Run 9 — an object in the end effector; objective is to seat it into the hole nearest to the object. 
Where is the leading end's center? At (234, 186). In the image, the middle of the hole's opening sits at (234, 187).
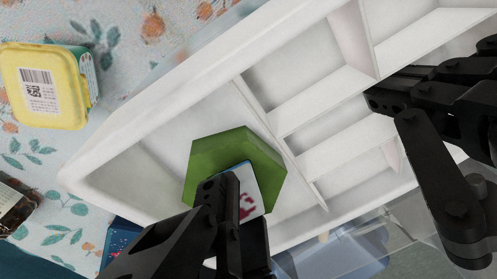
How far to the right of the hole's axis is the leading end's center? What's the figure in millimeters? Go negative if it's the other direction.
0.2
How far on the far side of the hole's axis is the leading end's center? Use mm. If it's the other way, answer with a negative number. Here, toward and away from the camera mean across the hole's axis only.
-2.0
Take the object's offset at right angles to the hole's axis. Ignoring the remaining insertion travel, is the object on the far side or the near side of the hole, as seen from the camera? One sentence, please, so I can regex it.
It is on the near side.
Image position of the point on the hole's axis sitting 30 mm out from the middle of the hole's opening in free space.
(236, 222)
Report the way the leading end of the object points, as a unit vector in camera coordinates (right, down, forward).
[-0.11, -0.48, 0.87]
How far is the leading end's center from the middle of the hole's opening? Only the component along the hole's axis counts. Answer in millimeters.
1.4 mm
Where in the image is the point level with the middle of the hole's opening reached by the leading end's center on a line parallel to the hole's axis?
(234, 185)
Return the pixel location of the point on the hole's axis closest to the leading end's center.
(234, 188)
